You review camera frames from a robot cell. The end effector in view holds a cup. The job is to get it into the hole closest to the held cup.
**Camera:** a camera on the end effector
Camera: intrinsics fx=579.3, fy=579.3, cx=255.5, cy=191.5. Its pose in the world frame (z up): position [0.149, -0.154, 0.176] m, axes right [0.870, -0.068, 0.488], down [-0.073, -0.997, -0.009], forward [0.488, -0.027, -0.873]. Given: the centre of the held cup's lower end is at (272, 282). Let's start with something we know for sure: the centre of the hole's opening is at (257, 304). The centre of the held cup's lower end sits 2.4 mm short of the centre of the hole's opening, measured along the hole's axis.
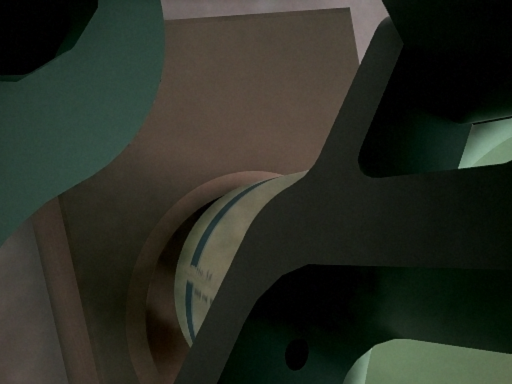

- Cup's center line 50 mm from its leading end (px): (404, 329)
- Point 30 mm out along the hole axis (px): (327, 328)
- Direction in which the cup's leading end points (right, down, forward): [-0.44, -0.02, 0.90]
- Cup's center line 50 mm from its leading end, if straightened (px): (417, 318)
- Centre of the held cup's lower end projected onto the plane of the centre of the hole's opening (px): (267, 281)
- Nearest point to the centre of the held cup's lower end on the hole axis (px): (262, 306)
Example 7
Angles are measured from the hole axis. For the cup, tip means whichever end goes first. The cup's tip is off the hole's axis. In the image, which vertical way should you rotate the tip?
Down
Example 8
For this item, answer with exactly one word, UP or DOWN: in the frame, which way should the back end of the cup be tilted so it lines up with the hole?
UP
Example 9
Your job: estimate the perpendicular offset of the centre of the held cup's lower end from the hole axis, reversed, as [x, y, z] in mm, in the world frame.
[-3.4, -5.5, 0.0]
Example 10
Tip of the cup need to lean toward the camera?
Yes
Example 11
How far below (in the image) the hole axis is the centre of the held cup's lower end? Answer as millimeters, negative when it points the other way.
-6.4
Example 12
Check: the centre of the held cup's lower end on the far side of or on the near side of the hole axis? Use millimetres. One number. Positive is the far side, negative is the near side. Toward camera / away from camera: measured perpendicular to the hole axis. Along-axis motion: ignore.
1.0
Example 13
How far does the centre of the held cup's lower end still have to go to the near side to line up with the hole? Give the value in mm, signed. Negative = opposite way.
1.0
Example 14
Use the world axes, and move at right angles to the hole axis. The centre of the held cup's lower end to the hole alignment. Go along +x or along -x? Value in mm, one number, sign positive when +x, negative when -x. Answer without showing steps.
-3.4
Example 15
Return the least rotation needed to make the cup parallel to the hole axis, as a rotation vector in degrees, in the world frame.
[-2, 3, 0]
